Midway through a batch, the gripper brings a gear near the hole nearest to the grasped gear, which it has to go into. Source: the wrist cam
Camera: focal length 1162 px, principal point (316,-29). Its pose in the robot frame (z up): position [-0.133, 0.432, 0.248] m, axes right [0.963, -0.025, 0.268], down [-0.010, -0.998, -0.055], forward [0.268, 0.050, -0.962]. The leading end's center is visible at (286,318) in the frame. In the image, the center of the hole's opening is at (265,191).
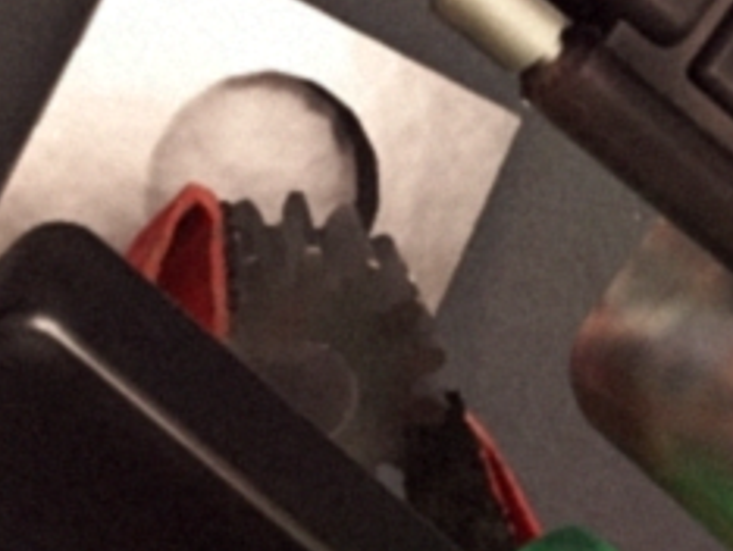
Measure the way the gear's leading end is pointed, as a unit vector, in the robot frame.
[0.17, 0.18, -0.97]
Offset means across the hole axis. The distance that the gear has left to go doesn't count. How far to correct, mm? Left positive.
-4.5 mm
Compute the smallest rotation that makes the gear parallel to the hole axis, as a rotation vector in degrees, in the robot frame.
[-11, 10, 0]
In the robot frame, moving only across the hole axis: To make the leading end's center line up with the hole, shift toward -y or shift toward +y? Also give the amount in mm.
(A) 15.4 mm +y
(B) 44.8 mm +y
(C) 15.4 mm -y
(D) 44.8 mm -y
A
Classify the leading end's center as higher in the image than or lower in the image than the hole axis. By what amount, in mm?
lower, 15.5 mm
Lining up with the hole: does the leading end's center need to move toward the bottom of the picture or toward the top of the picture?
up
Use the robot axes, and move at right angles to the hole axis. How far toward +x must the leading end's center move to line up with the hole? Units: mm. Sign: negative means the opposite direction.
4.9
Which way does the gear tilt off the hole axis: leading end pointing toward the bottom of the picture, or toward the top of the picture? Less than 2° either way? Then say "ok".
up
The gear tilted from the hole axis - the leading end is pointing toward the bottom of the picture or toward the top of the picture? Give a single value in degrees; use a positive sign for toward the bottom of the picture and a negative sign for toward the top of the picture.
-10.7
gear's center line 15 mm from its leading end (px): (294,361)
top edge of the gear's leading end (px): (288,189)
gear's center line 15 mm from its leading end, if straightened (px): (311,341)
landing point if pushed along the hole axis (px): (242,275)
